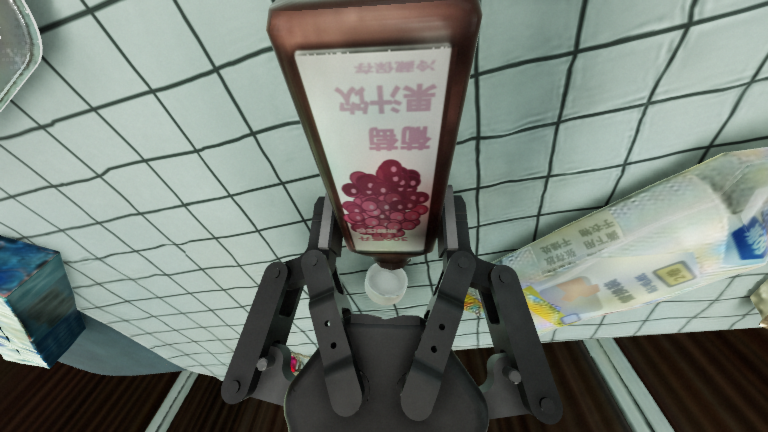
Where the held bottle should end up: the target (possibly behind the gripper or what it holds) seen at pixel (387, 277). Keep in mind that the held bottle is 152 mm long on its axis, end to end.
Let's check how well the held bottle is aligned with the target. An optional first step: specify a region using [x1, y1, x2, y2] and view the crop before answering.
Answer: [320, 60, 550, 290]
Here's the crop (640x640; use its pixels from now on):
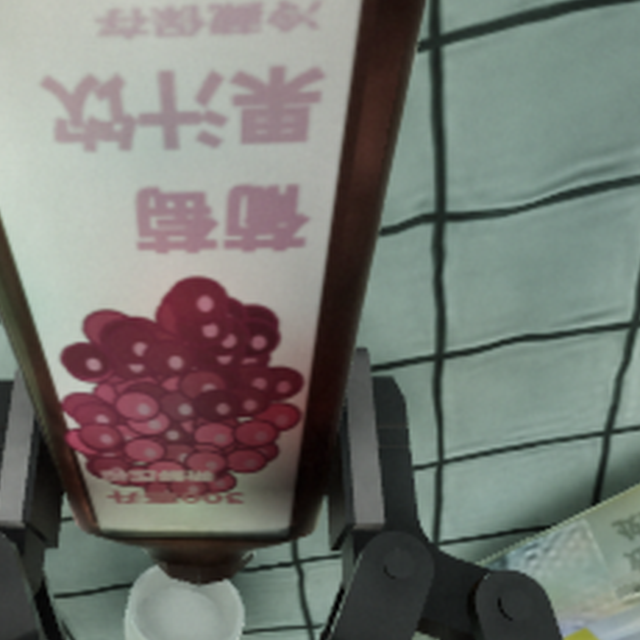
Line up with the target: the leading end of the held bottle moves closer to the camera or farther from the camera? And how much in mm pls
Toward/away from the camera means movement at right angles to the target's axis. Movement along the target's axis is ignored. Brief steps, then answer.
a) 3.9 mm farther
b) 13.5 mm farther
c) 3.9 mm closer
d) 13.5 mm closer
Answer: Leading end at (201, 532), target at (186, 606)
Gap along the axis ≈ 39.0 mm
Pushed straight in, it lands at (179, 614)
Its miss has a component of 10.2 px closer to the camera
Scale that way ≈ 2.63 px/mm
Offset = 10.2 / 2.63 = 3.9 mm
Answer: a
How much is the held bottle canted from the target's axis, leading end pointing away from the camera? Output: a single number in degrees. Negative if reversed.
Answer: 16
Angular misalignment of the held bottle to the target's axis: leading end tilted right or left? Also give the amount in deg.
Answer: Right, 9°
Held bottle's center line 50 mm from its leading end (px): (193, 421)
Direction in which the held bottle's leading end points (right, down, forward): [0.06, 0.60, 0.80]
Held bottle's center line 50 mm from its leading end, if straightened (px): (241, 388)
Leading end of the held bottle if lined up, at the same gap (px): (210, 524)
